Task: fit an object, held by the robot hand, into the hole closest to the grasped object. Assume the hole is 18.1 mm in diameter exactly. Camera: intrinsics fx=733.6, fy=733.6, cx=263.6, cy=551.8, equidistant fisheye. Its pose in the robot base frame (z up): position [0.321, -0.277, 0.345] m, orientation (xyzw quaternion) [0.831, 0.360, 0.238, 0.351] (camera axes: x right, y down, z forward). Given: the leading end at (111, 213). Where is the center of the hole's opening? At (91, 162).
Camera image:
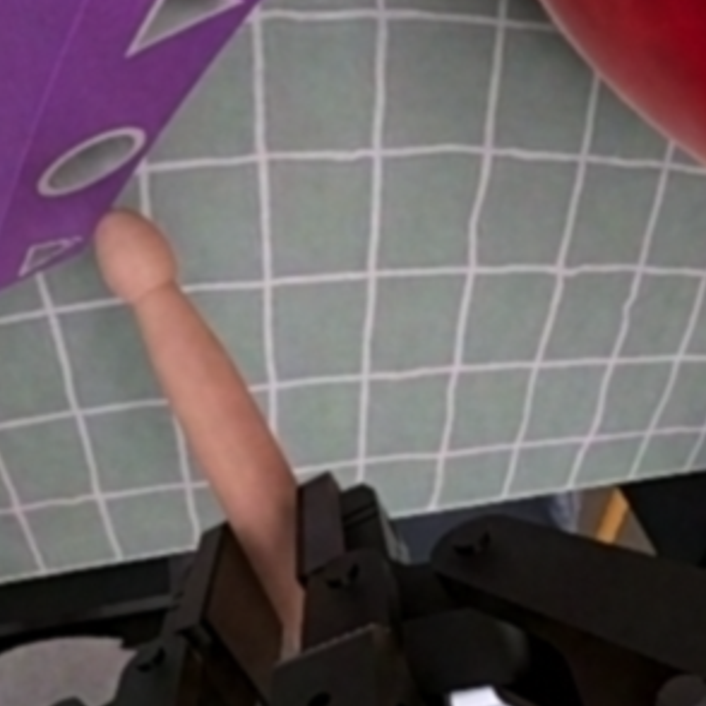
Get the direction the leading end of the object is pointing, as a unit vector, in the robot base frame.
[-0.76, 0.14, -0.64]
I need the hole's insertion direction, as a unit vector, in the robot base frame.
[-0.81, 0.16, -0.56]
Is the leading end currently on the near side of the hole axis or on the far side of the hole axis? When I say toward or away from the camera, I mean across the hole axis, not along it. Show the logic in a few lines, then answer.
Leading end at (111, 213), hole at (91, 162)
Gap along the axis ≈ 8.6 mm
Pushed straight in, it lands at (92, 178)
Its miss has a component of 14.0 px to the far side
Scale that way ≈ 1.65 px/mm
Offset = 14.0 / 1.65 = 8.5 mm
Final answer: Far side
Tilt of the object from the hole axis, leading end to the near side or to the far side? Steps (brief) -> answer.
If it were straight, the object would be seen about 74° from end-on
It's seen about 69° from end-on
Its tail end leans 74 - 69 = 5° to the near side, so its leading end points to the far side
Final answer: Far side
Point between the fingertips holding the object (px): (289, 557)
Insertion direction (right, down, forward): [-0.47, -0.85, -0.23]
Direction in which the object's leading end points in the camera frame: [-0.46, -0.88, -0.14]
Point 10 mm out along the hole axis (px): (115, 205)
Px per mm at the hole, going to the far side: 1.7
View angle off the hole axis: 70°
